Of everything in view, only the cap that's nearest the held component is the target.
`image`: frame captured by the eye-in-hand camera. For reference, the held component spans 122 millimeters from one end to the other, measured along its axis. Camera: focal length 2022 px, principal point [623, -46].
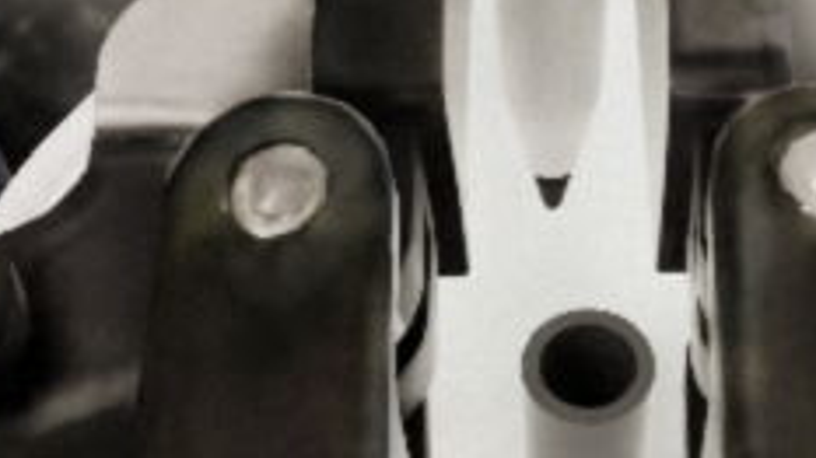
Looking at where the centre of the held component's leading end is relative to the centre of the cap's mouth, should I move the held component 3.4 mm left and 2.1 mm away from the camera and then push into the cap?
Not yet. That move goes the wrong way. Shift the held component 3.4 mm right and 2.1 mm away from the camera. Then push it straight in.

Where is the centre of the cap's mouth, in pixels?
[588, 365]

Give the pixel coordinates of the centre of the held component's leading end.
[552, 205]

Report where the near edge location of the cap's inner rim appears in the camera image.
[587, 409]

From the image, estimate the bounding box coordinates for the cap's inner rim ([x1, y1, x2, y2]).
[539, 323, 637, 408]

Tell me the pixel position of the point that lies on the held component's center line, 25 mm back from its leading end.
[550, 11]

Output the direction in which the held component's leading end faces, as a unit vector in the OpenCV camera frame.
[-0.02, 0.68, 0.74]

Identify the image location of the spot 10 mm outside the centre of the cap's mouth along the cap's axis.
[589, 306]

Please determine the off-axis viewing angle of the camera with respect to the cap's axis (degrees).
32.2 degrees

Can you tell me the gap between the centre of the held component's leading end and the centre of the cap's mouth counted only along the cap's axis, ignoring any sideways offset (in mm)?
28.3 mm

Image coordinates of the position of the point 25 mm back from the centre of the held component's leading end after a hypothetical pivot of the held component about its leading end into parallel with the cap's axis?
[553, 7]

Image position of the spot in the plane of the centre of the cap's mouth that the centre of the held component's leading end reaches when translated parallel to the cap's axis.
[551, 384]
